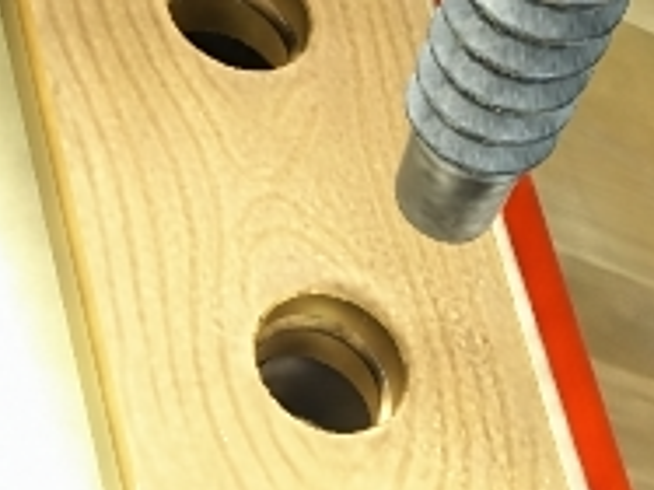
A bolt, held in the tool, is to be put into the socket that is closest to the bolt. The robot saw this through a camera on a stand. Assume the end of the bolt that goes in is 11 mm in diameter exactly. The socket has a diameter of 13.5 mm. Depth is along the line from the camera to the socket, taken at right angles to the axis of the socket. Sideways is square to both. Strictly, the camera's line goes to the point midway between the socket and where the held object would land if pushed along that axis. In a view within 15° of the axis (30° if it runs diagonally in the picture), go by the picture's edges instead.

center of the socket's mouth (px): (331, 360)
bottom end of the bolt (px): (442, 204)
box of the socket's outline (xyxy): [254, 291, 405, 432]
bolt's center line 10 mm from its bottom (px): (492, 89)
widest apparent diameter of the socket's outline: 161 px
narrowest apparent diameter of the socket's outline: 129 px
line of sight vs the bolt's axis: 50°
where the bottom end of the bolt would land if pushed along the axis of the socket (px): (387, 310)
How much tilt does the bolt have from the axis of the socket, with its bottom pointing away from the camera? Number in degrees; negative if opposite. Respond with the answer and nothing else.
-2
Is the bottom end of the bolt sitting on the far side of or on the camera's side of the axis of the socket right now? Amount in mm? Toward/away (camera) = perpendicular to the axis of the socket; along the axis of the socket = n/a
far side, 7.6 mm
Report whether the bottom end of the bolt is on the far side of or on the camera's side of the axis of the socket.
far side
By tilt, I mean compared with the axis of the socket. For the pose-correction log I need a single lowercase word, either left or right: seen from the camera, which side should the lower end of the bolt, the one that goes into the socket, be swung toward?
left
